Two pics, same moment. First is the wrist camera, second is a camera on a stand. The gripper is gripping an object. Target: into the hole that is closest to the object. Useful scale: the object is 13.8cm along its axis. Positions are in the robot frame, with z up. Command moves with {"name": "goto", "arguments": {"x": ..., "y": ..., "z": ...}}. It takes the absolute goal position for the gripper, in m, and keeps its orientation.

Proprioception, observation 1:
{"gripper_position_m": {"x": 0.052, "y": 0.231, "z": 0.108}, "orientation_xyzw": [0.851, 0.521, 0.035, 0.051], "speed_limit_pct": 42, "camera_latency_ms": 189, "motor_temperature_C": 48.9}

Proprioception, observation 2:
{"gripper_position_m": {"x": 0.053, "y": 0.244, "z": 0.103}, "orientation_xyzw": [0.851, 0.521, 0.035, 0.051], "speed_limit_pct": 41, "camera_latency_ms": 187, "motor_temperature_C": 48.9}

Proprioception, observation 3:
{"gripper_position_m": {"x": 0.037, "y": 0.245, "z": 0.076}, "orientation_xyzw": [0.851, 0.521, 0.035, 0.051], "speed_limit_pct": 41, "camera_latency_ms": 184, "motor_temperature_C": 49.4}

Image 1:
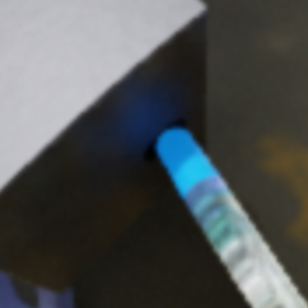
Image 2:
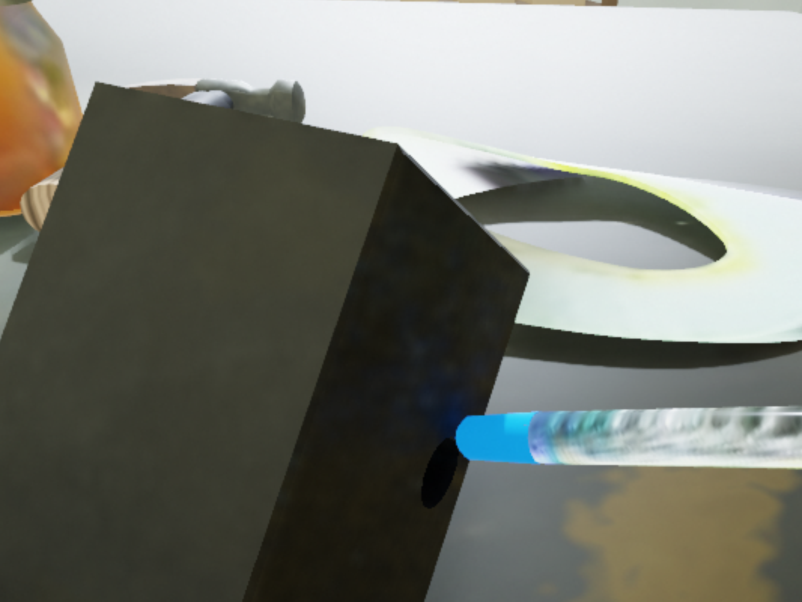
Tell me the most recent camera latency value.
184 ms
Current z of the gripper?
0.076 m
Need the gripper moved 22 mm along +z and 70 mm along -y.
{"name": "goto", "arguments": {"x": 0.037, "y": 0.175, "z": 0.098}}
